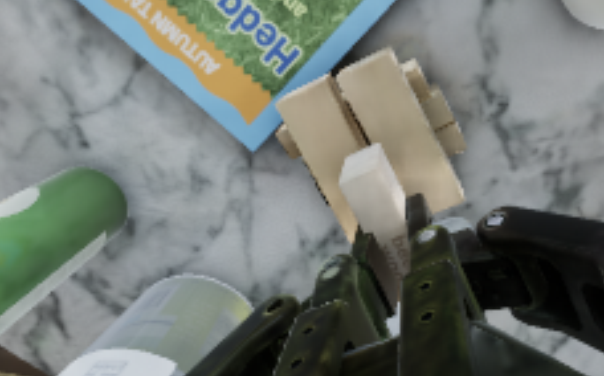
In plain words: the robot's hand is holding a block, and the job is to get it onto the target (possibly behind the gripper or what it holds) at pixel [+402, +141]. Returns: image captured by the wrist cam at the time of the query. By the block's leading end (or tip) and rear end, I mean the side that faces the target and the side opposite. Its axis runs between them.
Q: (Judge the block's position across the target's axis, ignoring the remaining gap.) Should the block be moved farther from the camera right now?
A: No
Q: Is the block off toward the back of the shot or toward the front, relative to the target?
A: Toward the back
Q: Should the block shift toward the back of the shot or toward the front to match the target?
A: Toward the front
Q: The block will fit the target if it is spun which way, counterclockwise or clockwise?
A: counterclockwise
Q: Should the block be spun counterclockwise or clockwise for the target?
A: Counterclockwise
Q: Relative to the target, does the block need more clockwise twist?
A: No.
